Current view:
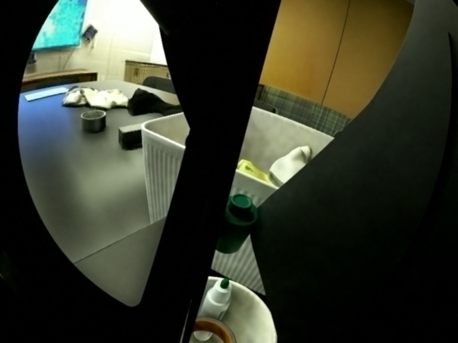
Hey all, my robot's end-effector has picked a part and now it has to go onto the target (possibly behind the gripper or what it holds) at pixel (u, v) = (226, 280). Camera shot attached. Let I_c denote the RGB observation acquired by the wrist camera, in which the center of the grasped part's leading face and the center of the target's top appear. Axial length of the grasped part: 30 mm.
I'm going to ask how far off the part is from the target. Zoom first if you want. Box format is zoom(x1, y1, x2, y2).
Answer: zoom(160, 180, 300, 320)
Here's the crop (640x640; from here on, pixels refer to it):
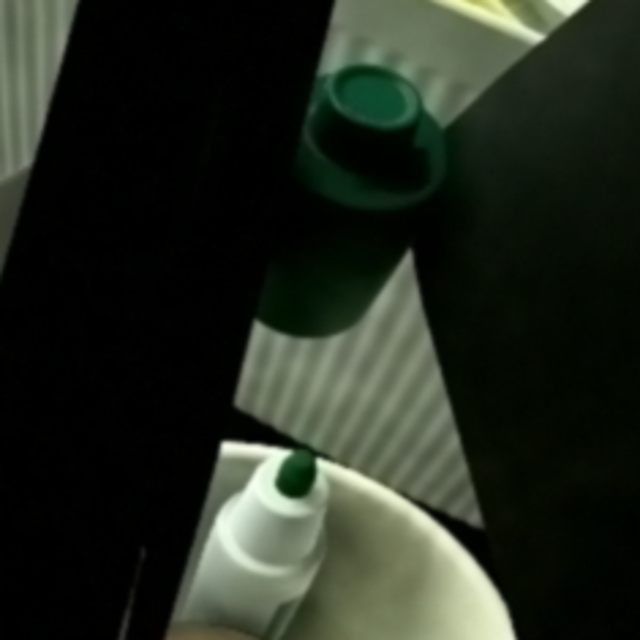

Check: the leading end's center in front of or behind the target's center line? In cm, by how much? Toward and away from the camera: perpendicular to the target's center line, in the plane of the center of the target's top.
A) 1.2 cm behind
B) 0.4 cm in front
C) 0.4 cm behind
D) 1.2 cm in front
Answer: C

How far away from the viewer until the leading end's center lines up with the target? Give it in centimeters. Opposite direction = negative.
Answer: -0.4

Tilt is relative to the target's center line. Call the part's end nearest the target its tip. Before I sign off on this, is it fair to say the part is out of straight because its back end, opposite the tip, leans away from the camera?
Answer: No

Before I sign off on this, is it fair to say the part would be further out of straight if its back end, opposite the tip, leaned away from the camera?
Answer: No

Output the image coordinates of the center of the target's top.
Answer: (304, 459)

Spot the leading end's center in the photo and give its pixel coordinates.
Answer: (301, 279)

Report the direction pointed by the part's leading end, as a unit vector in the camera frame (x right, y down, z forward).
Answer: [-0.23, 0.82, 0.53]

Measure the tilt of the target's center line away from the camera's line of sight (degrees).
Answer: 31°

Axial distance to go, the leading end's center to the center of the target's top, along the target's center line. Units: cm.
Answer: 3.0 cm

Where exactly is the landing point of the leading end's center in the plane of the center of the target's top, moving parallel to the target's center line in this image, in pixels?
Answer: (252, 409)

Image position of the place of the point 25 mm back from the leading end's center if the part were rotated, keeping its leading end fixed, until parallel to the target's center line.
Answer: (358, 119)

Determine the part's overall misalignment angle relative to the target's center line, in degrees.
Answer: 3°
